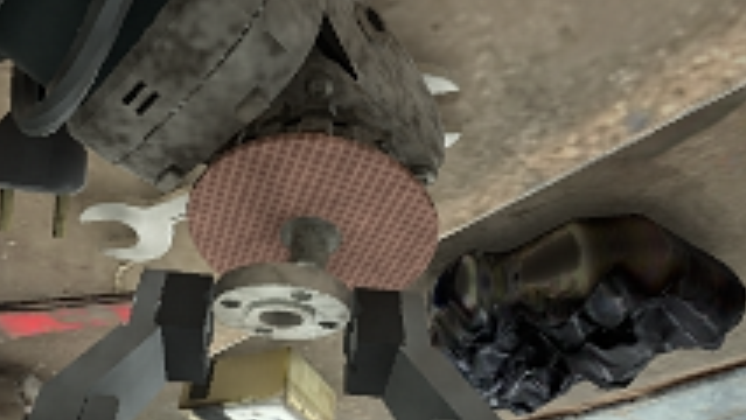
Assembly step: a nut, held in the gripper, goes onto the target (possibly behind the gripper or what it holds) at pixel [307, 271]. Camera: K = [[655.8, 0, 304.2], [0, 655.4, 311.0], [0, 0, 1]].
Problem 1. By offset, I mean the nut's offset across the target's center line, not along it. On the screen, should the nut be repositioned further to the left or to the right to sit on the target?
It should be repositioned further to the right.
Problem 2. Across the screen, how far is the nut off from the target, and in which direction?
4.8 mm to the left
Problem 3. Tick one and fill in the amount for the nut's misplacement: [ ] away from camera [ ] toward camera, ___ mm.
Toward camera, 9.8 mm
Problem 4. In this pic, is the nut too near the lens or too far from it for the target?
Too near
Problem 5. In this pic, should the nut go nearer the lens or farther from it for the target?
Farther
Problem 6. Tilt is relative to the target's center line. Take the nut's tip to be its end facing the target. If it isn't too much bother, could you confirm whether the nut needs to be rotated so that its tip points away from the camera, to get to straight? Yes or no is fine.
Yes
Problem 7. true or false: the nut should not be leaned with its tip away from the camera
false
